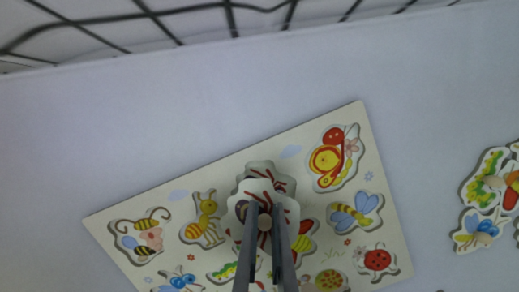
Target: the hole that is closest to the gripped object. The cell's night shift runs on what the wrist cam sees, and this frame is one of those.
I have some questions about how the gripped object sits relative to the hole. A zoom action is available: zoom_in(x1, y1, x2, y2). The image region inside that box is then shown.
zoom_in(180, 130, 340, 290)
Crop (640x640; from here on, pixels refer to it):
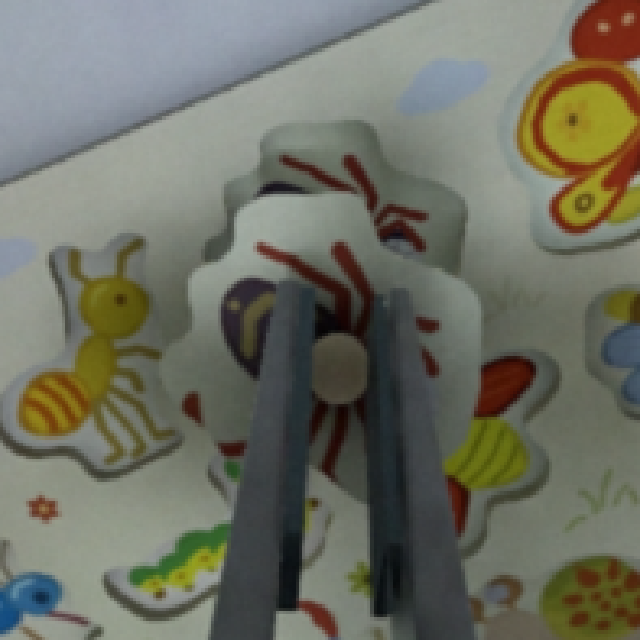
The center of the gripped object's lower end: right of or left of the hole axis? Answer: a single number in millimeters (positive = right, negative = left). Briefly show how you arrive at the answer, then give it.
Leading end at [323, 344], hole at [338, 239]
Gap along the axis ≈ 31.4 mm
Pushed straight in, it lands at [319, 266]
Its miss has a component of 20.8 px left
Scale that way ≈ 3.98 px/mm
Offset = 20.8 / 3.98 = 5.2 mm
Answer: -5.2
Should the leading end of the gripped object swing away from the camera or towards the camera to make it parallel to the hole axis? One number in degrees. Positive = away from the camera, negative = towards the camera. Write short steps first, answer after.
Leading end at [323, 344]
10 mm back along its center line: [324, 361]
If it were straight, that would be at [325, 377]
The difference has a component of 14.3 px towards the camera
At about 4.48 px/mm, that's 14.3 / 4.48 = 3.2 mm
Its rear end leans asin(3.2 / 10) = 19° that way, so its leading end points away from the camera
Answer: -19
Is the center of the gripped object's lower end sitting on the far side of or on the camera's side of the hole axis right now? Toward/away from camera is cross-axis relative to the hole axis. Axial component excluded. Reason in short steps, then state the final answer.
Leading end at [323, 344], hole at [338, 239]
Gap along the axis ≈ 31.4 mm
Pushed straight in, it lands at [319, 266]
Its miss has a component of 25.0 px away from the camera
Scale that way ≈ 3.6 px/mm
Offset = 25.0 / 3.6 = 6.9 mm
Answer: Far side
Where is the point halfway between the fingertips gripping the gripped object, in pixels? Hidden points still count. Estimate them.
[339, 326]
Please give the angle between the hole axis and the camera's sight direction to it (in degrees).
28
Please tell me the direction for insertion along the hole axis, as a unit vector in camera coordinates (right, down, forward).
[-0.03, -0.23, 0.97]
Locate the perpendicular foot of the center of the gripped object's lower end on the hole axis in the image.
[346, 313]
